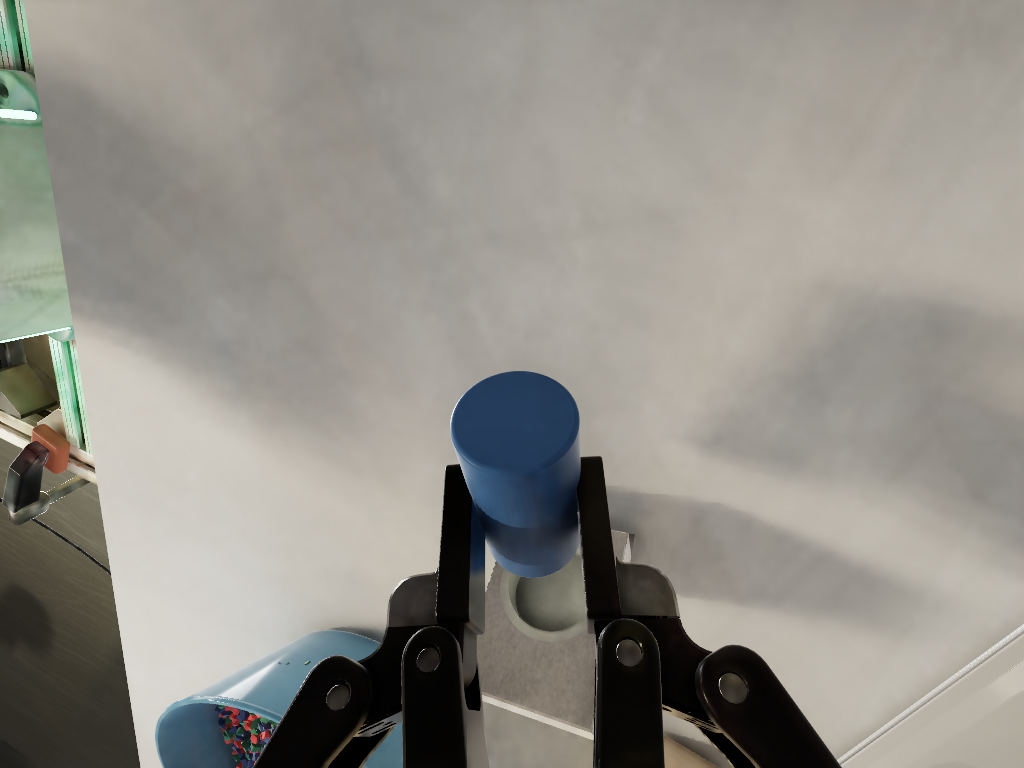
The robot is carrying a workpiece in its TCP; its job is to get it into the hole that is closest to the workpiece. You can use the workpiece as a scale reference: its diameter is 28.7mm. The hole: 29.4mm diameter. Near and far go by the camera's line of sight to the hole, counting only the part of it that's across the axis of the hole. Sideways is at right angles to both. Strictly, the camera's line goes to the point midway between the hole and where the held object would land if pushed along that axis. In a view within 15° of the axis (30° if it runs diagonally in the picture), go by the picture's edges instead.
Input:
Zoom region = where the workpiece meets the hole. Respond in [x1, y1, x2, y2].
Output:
[350, 380, 710, 740]
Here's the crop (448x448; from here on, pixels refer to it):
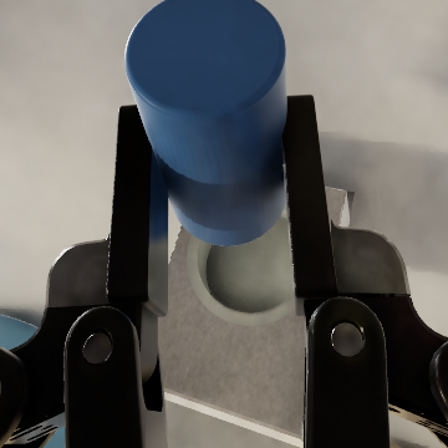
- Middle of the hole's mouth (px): [251, 253]
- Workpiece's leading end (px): [228, 188]
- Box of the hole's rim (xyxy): [197, 200, 306, 313]
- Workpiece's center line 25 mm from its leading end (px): [219, 137]
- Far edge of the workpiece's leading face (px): [206, 140]
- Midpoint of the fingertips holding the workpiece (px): [219, 119]

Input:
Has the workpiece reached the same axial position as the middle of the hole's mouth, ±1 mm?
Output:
No
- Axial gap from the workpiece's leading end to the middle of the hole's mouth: 25 mm
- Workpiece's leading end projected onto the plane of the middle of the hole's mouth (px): [245, 227]
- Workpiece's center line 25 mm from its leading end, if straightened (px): [206, 139]
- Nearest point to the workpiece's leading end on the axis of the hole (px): [234, 216]

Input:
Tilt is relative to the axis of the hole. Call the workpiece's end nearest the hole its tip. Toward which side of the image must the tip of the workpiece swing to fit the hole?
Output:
Right

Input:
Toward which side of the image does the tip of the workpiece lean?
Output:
Left

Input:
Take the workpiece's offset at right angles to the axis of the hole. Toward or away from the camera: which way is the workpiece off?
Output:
Away from the camera

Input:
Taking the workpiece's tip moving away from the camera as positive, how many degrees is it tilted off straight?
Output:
2°
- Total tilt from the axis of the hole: 7°
